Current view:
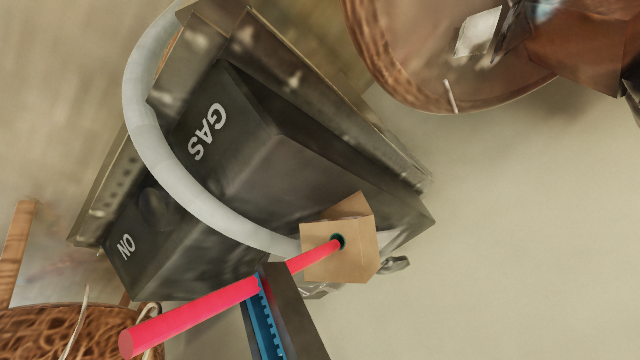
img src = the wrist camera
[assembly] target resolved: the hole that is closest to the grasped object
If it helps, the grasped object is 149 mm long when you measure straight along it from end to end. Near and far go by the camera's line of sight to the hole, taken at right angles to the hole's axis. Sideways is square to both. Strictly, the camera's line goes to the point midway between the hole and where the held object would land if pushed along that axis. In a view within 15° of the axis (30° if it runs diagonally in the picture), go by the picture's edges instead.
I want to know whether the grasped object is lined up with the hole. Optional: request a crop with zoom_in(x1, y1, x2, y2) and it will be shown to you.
zoom_in(270, 190, 370, 290)
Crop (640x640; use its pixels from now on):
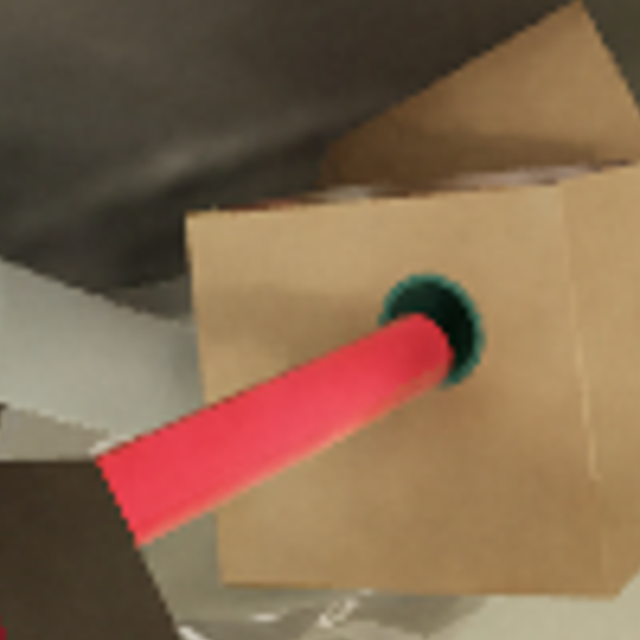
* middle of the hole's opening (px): (431, 330)
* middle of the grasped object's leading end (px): (415, 353)
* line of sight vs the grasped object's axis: 26°
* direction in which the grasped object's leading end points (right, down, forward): [0.45, 0.06, 0.89]
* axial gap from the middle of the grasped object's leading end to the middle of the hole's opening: 0.3 cm
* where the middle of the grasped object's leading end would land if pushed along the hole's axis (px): (423, 349)
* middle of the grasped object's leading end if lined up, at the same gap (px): (422, 333)
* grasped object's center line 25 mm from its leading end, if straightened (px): (328, 391)

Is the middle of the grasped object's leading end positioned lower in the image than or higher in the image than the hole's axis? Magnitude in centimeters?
0.2 cm lower

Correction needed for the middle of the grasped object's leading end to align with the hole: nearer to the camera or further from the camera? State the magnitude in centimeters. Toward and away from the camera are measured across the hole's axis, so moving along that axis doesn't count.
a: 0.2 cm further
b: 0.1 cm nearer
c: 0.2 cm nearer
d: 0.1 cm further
c

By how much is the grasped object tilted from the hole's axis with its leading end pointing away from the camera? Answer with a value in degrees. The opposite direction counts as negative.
0
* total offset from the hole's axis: 0.3 cm
